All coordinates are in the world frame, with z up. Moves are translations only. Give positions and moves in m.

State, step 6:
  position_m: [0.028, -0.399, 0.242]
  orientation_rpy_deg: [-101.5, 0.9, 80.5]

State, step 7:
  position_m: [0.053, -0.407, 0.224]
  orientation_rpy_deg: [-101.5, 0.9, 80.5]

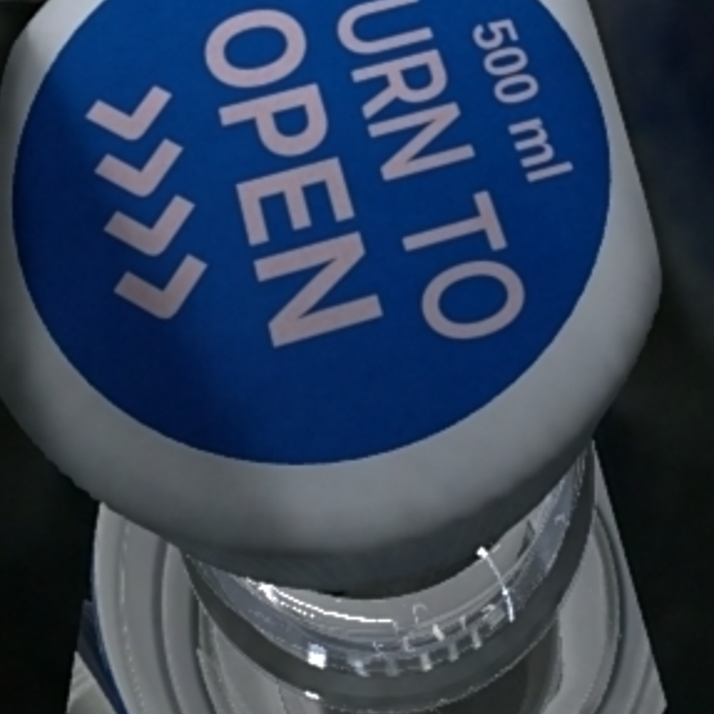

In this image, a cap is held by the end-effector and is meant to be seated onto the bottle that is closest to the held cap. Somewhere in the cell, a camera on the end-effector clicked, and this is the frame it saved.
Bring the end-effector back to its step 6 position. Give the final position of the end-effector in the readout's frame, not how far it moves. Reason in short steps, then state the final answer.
Now at [0.053, -0.407, 0.224]
Move by [-0.025, 0.008, 0.018]
x: 0.053 - 0.025 = 0.028
y: -0.407 + 0.008 = -0.399
z: 0.224 + 0.018 = 0.242
Answer: [0.028, -0.399, 0.242]
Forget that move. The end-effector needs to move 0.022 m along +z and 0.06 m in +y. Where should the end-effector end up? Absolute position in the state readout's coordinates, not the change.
[0.053, -0.347, 0.246]
